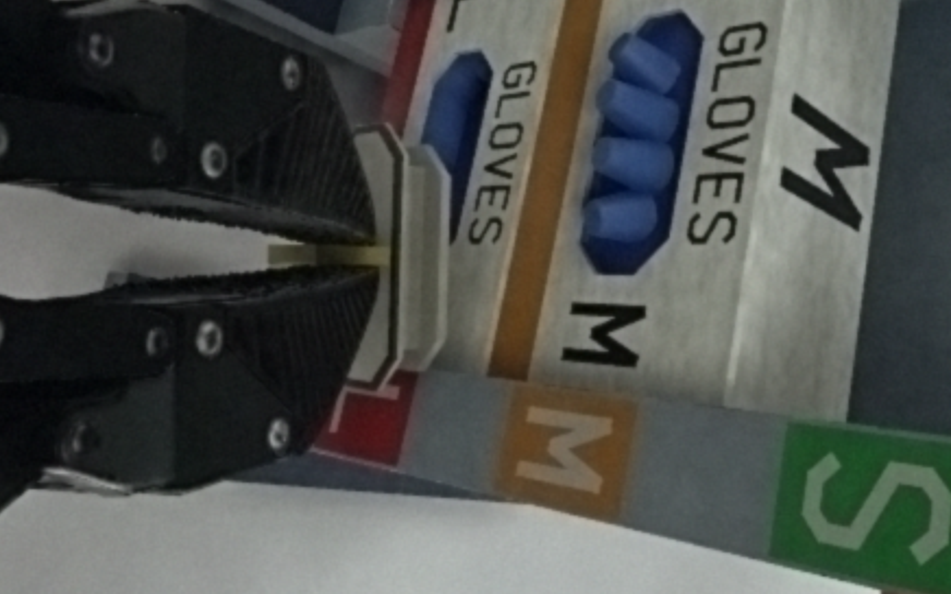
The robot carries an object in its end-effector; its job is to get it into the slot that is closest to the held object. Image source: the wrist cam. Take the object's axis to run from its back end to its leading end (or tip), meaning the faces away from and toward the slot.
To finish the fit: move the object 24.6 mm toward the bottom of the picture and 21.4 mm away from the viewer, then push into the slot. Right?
Not yet. That move goes the wrong way. Tilt the object's back end 13° toward the top of the picture, pivoting on its leading end. Move the object 24.6 mm toward the top of the picture and 21.4 mm away from the viewer. Then slide it straight in.
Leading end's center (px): (416, 257)
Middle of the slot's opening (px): (442, 156)
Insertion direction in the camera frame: [0.58, 0.26, 0.77]
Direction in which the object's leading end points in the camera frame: [0.63, 0.04, 0.77]
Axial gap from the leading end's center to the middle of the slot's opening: 11.1 mm
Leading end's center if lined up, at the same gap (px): (405, 141)
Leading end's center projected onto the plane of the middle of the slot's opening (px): (455, 269)
